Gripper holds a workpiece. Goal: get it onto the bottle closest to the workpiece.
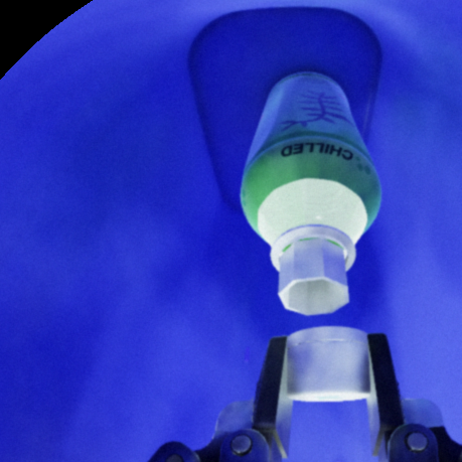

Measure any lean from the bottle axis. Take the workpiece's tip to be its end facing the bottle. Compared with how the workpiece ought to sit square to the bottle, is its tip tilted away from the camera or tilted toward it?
Toward it
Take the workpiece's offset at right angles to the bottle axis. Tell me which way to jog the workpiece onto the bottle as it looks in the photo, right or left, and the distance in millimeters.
Left, 4 millimeters
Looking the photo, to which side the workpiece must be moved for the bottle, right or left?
Left
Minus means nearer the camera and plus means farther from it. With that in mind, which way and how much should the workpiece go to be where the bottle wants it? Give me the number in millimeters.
-11 mm
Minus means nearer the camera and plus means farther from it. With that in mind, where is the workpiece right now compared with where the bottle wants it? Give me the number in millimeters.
+11 mm
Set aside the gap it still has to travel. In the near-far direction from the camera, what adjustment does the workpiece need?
Move it nearer the camera.
